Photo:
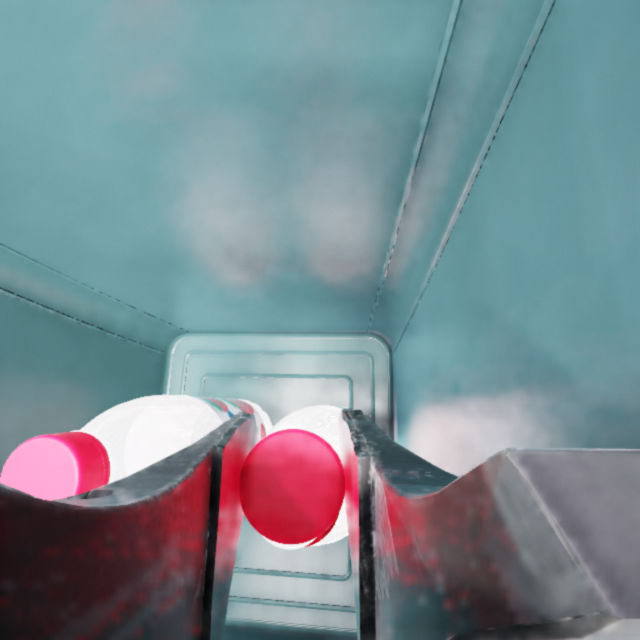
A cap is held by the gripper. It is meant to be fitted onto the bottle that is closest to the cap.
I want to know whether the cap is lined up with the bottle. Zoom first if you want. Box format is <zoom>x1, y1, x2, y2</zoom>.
<zoom>200, 370, 410, 580</zoom>
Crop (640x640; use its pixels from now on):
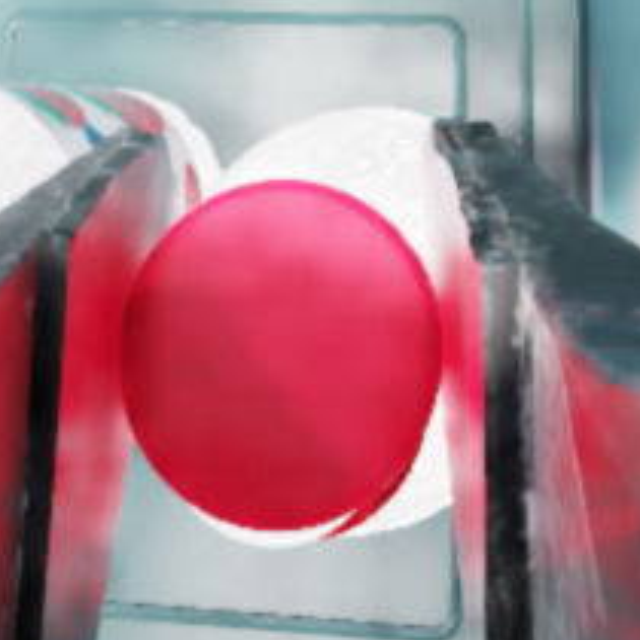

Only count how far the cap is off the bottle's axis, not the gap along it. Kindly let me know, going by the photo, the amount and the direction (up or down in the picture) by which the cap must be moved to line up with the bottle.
Down, 9 mm

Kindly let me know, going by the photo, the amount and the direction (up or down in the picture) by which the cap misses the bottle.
Up, 9 mm

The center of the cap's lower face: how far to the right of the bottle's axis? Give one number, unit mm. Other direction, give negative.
2

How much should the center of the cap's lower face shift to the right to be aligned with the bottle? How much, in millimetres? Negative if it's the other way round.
-2

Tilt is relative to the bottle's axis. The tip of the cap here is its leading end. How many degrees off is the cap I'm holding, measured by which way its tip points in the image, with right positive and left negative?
-5°

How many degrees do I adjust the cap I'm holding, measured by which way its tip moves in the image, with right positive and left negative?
5°

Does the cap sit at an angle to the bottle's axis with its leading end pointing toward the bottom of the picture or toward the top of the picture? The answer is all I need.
down

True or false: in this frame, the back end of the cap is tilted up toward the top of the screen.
True

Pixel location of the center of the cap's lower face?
(290, 338)

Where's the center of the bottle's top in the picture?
(272, 420)

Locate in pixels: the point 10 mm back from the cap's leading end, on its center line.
(281, 346)

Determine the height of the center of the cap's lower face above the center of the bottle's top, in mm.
3 mm

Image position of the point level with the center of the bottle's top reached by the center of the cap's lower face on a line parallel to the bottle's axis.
(296, 333)
